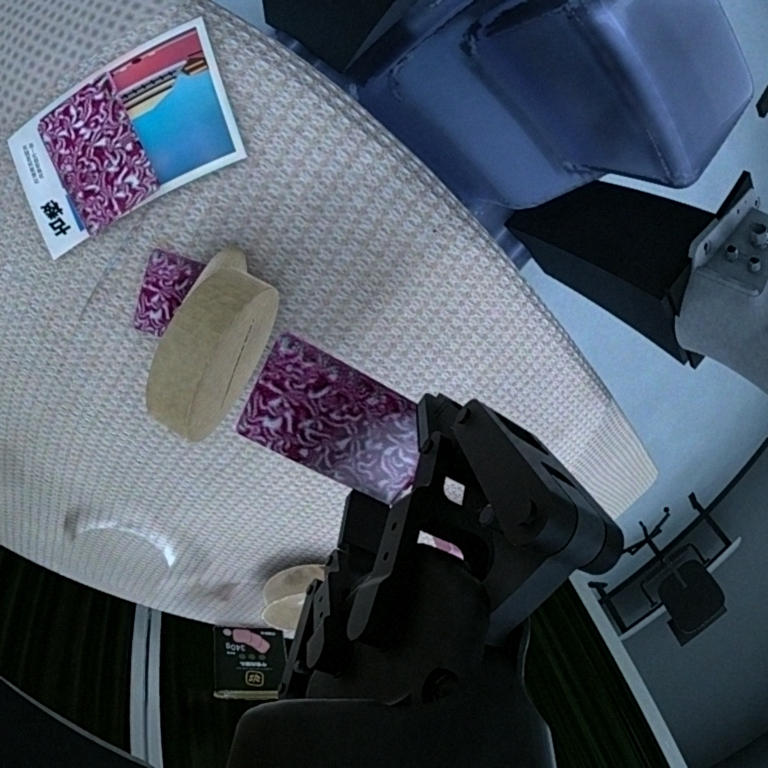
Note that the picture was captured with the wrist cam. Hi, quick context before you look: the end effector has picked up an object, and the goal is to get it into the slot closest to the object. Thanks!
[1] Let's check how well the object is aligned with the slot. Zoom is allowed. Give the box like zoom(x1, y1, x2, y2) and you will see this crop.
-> zoom(120, 170, 530, 580)
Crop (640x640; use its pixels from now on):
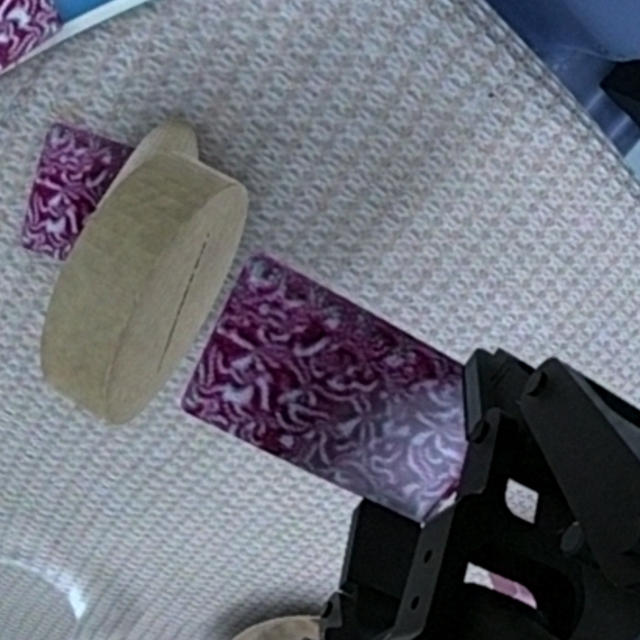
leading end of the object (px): [211, 333]
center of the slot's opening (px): [180, 307]
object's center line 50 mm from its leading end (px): [367, 416]
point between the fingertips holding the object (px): [440, 453]
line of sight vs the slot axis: 75°
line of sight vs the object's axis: 85°
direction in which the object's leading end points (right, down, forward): [-0.85, -0.47, -0.22]
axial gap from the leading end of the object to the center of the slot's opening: 20.2 mm
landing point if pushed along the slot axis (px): [151, 299]
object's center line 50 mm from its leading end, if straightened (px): [370, 419]
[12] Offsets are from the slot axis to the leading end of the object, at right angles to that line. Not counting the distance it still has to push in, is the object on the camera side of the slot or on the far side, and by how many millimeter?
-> On the camera side, 34.0 mm.
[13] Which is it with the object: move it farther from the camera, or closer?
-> Move it farther from the camera, 34.0 mm.
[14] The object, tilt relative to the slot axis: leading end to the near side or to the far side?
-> near side
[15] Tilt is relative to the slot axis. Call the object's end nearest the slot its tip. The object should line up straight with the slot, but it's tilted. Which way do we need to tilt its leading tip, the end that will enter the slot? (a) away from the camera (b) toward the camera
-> a
